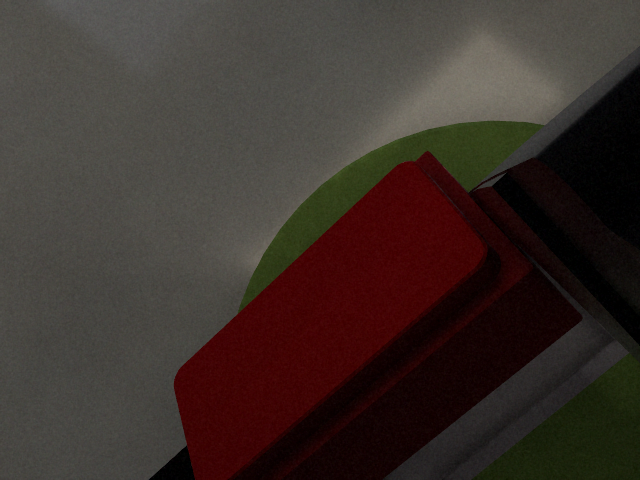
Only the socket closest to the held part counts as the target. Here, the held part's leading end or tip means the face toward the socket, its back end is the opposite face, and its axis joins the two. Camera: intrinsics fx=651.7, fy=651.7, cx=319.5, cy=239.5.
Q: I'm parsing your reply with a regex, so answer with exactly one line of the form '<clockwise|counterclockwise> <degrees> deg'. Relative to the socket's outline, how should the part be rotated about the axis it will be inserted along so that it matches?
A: counterclockwise 2 deg
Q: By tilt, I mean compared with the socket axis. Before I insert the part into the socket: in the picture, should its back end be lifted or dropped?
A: Dropped
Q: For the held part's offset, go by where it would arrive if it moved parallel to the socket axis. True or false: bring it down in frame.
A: False
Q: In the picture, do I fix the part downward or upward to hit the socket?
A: Fix it upward in the picture.
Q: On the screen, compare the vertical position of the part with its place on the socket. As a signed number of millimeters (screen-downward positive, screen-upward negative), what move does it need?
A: -3.0 mm
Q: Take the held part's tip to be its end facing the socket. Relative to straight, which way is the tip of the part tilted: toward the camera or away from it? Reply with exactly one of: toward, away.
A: toward
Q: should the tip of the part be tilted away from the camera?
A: yes
